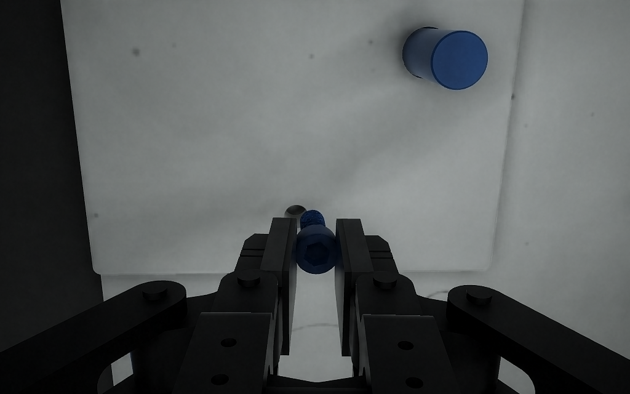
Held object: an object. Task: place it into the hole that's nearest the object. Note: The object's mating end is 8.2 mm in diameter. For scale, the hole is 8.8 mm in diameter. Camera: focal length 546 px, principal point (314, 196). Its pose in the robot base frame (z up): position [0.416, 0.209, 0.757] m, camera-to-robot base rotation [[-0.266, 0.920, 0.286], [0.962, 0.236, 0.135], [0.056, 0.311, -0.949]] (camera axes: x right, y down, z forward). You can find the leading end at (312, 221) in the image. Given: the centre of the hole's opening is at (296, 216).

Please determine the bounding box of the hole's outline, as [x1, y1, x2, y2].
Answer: [284, 205, 308, 227]
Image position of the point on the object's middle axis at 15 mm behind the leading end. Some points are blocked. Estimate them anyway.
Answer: (314, 238)
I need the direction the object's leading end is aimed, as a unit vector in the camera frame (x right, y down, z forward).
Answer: [-0.05, -0.30, 0.95]
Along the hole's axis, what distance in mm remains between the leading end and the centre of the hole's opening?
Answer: 18.5 mm
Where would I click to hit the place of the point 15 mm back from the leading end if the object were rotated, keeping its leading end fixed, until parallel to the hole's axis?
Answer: (314, 238)
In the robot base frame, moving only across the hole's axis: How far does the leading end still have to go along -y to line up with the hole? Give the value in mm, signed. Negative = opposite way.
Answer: +3.4
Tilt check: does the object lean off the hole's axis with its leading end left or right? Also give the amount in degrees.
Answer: 0 deg
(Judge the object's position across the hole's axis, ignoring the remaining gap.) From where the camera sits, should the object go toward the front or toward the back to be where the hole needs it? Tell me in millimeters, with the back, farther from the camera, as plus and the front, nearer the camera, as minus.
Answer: +4.6 mm
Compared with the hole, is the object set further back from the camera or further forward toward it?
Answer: Further forward
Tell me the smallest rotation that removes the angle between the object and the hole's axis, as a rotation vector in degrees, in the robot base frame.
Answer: [0, 0, 0]
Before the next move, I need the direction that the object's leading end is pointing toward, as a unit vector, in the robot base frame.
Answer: [0.01, 0.01, -1.00]
